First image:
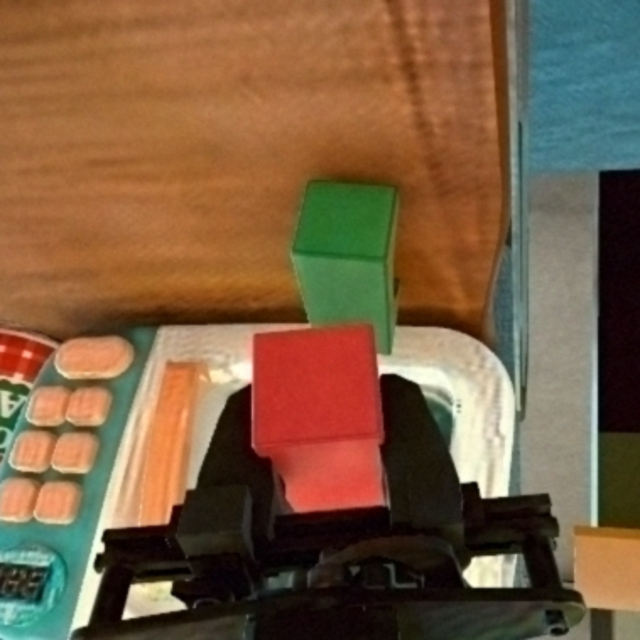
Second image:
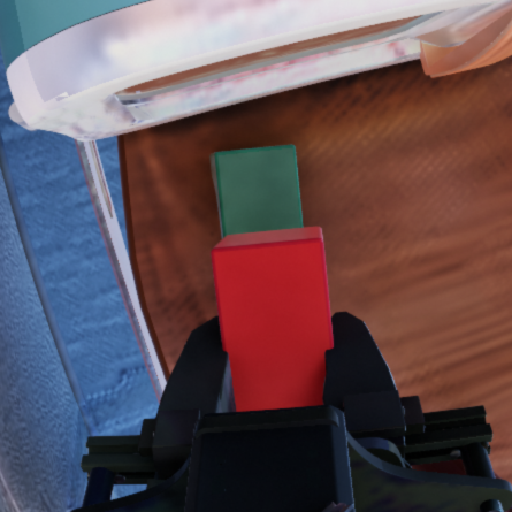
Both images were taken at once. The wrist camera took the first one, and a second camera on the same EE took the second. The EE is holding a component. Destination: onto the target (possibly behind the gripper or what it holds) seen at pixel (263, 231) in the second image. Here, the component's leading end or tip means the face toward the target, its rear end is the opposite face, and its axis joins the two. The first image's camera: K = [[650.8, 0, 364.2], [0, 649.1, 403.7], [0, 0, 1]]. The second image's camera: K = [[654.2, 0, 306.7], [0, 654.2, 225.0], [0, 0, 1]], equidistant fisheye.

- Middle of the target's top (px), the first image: (346, 310)
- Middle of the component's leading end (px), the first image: (326, 380)
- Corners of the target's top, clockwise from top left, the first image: (288, 252), (387, 260), (392, 357), (314, 349)
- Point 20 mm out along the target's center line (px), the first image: (337, 362)
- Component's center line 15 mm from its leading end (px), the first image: (329, 429)
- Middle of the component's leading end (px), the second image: (282, 325)
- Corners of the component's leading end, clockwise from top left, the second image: (224, 234), (321, 225), (339, 410), (247, 418)
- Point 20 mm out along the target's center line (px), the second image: (272, 237)
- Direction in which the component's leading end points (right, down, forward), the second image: [0.00, -0.11, 0.99]
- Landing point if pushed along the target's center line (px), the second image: (264, 301)
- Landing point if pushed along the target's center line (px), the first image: (347, 267)
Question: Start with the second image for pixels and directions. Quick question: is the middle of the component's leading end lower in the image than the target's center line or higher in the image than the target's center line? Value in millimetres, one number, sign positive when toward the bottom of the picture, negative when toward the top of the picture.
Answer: +25
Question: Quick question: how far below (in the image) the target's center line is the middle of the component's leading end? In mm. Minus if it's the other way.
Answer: +25
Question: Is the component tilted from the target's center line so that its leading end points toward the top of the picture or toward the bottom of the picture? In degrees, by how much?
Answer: 1 deg up
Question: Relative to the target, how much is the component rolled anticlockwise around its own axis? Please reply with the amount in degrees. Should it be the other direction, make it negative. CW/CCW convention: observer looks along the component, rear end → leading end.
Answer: 0
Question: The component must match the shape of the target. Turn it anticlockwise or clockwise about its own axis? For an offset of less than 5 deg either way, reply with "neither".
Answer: neither
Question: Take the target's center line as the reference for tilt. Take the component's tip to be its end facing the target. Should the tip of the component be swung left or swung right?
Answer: It should be swung left.
